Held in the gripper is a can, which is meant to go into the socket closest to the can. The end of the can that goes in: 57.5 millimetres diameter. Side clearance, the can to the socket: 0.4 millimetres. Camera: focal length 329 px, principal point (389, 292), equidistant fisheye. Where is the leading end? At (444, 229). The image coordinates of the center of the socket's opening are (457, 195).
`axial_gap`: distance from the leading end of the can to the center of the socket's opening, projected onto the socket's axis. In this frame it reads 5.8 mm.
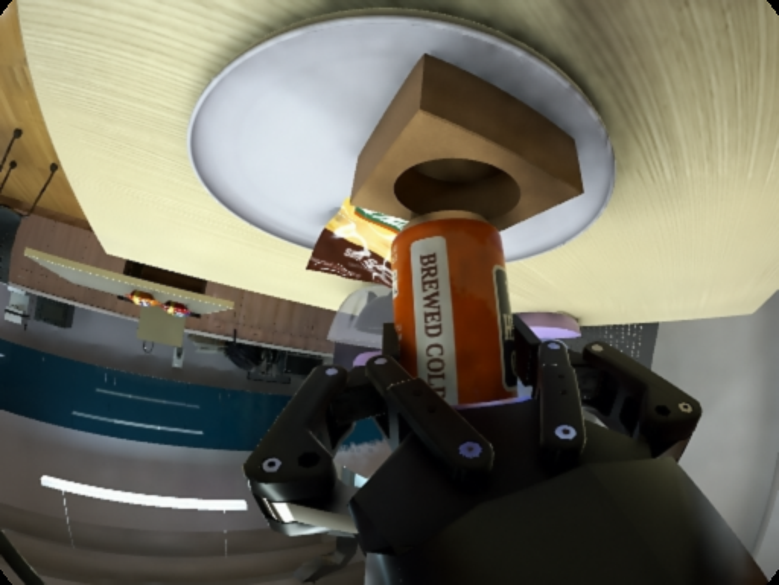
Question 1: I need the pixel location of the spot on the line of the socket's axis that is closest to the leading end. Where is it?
(456, 206)

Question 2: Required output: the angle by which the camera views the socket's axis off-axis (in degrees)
60.2°

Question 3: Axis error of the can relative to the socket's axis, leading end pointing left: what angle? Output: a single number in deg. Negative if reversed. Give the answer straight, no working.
9.0

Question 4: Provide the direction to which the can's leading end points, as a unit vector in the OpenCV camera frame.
[-0.05, -0.97, 0.23]

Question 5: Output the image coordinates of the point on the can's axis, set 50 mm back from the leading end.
(453, 324)

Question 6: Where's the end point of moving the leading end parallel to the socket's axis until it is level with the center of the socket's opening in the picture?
(445, 219)

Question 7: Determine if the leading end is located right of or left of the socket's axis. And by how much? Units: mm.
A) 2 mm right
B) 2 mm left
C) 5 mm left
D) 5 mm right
C

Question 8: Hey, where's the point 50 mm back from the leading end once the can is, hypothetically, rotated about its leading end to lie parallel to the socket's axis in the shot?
(437, 324)

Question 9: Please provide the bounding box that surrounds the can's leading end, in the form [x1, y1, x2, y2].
[399, 208, 488, 245]

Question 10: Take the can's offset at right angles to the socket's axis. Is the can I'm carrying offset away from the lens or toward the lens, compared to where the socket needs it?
It's offset away from the lens.

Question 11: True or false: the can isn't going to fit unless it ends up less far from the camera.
True

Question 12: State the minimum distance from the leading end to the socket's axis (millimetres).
27 mm

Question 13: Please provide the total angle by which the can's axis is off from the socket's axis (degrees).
9.0°
